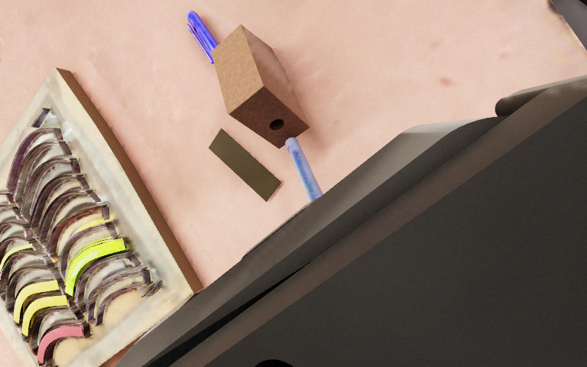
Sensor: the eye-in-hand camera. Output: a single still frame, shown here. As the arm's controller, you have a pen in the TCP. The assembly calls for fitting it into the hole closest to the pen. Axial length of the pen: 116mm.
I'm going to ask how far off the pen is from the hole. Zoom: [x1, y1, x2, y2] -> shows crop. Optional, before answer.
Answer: [230, 100, 330, 200]
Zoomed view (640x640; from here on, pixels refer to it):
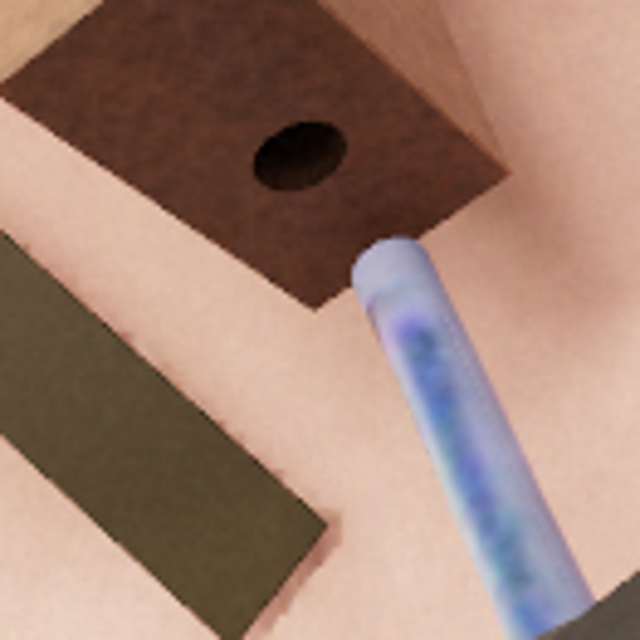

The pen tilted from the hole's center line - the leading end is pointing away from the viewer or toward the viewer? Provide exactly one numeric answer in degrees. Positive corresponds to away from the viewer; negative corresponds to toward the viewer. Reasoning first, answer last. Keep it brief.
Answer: Leading end at (391, 271)
30 mm back along its center line: (497, 494)
If it were straight, that would be at (494, 538)
The difference has a component of 34.3 px toward the viewer
At about 6.11 px/mm, that's 34.3 / 6.11 = 5.6 mm
Its back end leans asin(5.6 / 30) = 11° that way, so its leading end points away from the viewer
So: 11

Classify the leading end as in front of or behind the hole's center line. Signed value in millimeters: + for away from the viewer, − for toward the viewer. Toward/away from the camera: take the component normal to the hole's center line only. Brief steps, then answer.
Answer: Leading end at (391, 271), hole at (300, 156)
Gap along the axis ≈ 5.5 mm
Pushed straight in, it lands at (374, 227)
Its miss has a component of 92.9 px away from the viewer
Scale that way ≈ 7.33 px/mm
Offset = 92.9 / 7.33 = 12.7 mm
So: 12.7
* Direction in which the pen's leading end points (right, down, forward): [-0.29, -0.69, 0.66]
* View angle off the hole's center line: 48°
